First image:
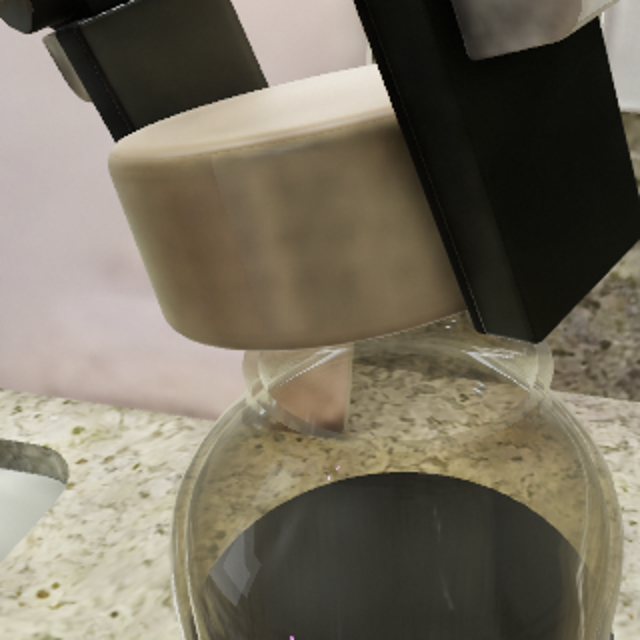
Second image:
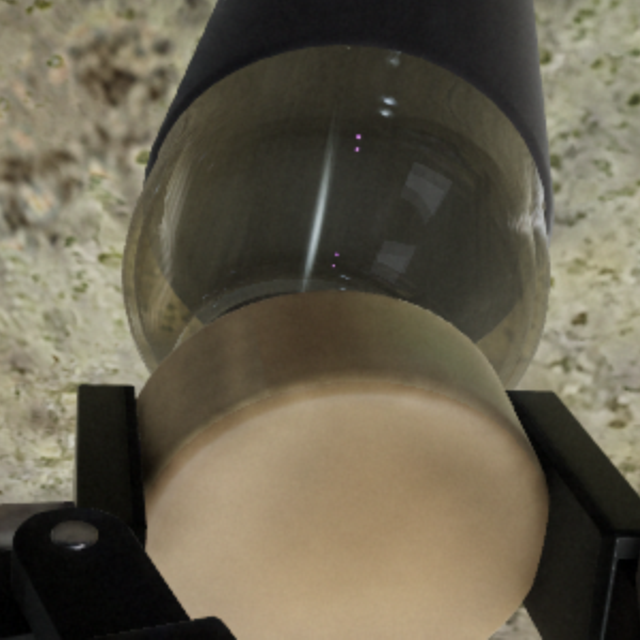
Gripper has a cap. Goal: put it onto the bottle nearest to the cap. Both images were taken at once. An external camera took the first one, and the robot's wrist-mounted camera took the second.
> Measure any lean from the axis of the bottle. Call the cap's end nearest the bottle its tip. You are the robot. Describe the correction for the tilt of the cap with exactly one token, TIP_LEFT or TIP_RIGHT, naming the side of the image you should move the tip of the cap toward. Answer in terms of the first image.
TIP_LEFT
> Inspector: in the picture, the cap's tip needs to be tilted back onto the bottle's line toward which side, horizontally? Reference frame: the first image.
Left
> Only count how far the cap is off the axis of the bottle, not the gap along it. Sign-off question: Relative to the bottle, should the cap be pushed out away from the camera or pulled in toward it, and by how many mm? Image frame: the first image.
Out away from the camera, 1 mm
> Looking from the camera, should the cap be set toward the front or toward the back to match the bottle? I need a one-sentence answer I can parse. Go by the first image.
It should be set toward the back.
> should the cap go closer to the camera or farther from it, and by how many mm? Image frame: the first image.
farther from the camera, 1 mm
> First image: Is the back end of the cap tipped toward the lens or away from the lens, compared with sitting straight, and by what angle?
Away from the lens, 7°
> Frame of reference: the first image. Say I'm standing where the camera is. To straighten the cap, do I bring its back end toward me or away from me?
Toward
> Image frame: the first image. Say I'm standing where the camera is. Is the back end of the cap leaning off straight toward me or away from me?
Away
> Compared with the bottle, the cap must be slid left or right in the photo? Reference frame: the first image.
Right
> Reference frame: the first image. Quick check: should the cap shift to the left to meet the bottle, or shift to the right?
It should shift to the right.
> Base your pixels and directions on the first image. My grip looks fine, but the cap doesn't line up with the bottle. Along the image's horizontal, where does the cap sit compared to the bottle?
To the left of it.
